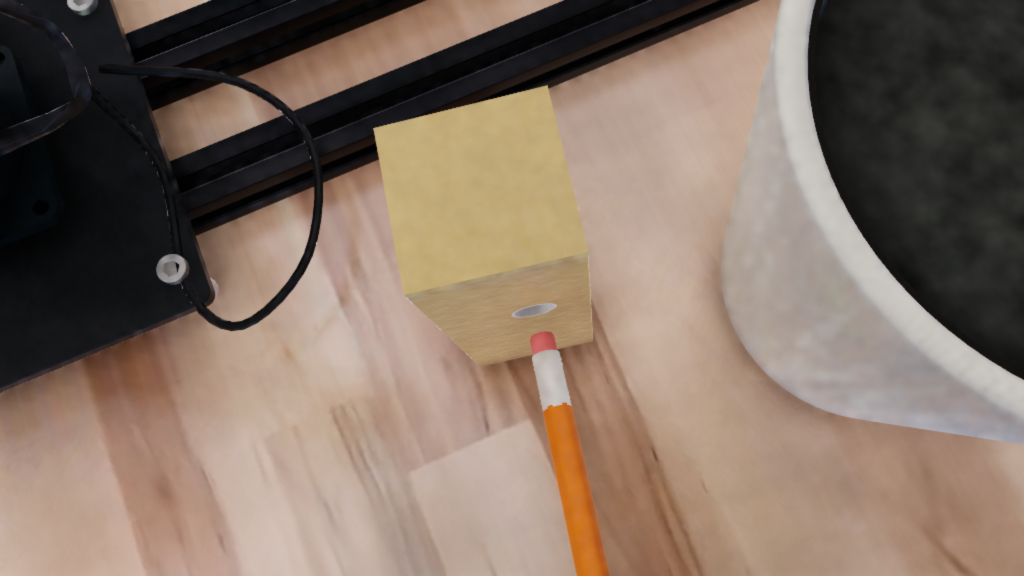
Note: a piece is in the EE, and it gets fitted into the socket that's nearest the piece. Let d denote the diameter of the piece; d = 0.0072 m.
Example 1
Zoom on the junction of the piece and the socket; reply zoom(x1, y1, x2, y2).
zoom(450, 250, 650, 450)
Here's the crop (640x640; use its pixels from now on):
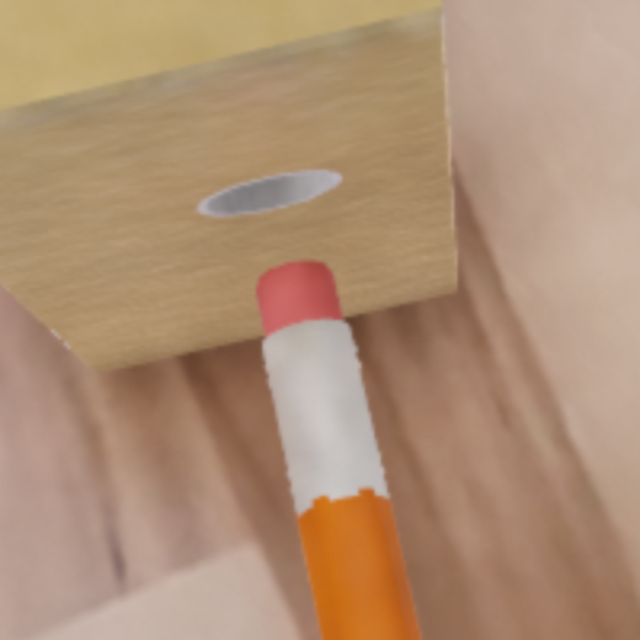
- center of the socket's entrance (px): [269, 193]
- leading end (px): [292, 271]
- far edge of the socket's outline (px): [273, 207]
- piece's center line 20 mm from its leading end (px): [345, 516]
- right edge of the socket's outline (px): [335, 179]
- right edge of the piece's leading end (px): [331, 262]
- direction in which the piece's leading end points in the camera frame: [-0.18, -0.89, 0.41]
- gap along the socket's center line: 6.5 mm
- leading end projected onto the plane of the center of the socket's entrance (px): [274, 191]
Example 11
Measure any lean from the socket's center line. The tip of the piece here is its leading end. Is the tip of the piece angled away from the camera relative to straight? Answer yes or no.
yes
